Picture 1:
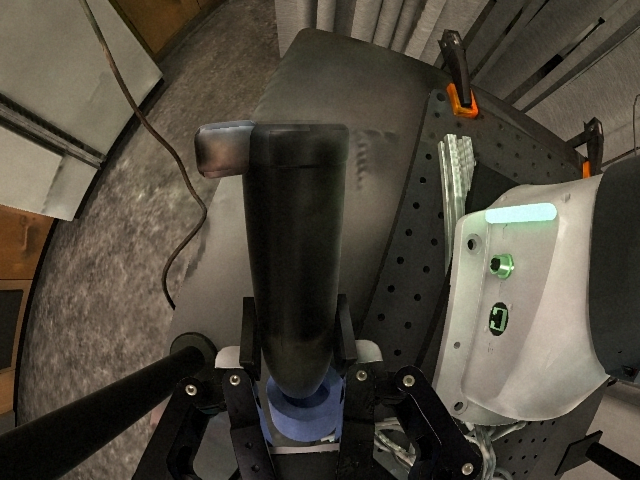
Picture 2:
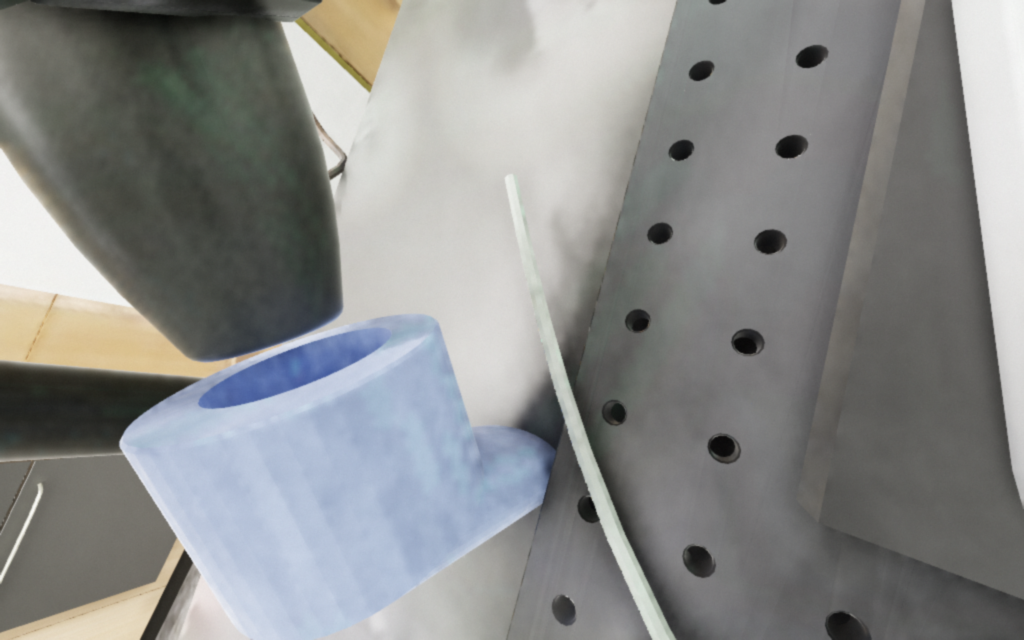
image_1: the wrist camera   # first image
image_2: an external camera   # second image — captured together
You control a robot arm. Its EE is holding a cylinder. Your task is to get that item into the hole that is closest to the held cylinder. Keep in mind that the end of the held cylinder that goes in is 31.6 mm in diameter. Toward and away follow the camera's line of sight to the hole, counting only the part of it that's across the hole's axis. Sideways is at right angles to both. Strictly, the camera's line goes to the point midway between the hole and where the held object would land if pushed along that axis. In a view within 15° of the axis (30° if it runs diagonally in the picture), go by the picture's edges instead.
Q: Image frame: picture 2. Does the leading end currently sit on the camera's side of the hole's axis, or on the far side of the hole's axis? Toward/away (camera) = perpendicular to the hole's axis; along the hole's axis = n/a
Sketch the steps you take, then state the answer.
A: Picture 2: leading end at (276, 337), hole at (305, 360)
Picture 1: leading end at (299, 383), hole at (305, 387)
Let g be the gap along the axis, d the offset away from picture 2's camera, and s the offset to the right in picture 2
s ≈ -2.7 mm
In picture 2 it looks 5.9 mm out along the axis: 0.98 g + 0.21 d = 5.9
In picture 1 it looks -4.1 mm across the axis (right is positive): -0.83 d + 0.55 s = -4.1
Solving: g = 5.3 mm, d = 3.2 mm
So: far side
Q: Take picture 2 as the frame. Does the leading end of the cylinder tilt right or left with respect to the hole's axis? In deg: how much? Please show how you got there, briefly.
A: Leading end at (276, 337)
50 mm back along its center line: (139, 30)
If it were straight, that would be at (136, 27)
The difference has a component of 1.6 px right
At about 8.8 px/mm, that's 1.6 / 8.8 = 0.2 mm
Its back end leans asin(0.2 / 50) = 0° that way
So: 0 degrees
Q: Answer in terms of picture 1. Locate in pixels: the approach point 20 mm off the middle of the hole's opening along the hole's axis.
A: (305, 369)
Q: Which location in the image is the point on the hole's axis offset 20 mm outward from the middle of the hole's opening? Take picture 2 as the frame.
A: (259, 255)
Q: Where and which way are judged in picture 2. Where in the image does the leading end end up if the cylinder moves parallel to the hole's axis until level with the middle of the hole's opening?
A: (288, 363)
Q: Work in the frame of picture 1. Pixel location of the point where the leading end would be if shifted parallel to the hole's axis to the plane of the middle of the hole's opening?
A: (299, 388)
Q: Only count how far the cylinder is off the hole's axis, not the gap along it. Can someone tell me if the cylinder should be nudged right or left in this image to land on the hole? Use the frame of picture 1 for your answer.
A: It should be nudged right.
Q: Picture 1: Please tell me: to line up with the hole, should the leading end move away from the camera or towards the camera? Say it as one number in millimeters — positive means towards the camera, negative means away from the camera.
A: -0.5
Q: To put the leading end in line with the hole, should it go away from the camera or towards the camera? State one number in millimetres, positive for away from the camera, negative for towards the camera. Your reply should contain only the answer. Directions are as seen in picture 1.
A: 0.5
